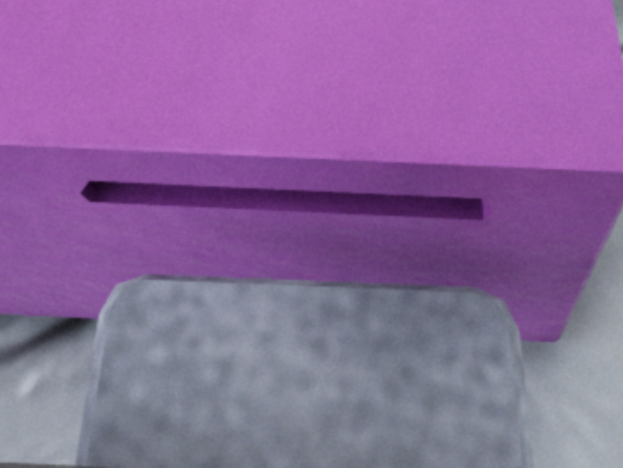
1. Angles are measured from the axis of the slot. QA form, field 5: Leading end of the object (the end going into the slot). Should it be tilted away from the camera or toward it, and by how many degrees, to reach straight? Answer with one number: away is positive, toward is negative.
-2°

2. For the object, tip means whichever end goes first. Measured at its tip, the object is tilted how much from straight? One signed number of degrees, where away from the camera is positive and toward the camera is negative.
+2°

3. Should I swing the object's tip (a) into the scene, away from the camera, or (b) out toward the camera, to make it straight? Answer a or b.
b

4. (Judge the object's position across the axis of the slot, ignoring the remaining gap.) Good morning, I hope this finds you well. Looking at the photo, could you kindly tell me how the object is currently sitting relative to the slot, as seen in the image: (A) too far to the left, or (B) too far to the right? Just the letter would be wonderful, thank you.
B

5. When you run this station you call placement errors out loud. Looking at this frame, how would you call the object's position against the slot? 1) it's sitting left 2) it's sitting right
2

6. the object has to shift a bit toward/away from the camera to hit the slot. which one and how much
toward, 3.5 mm

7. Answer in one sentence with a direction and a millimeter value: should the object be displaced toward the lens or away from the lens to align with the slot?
It should be displaced 3.5 mm toward the lens.
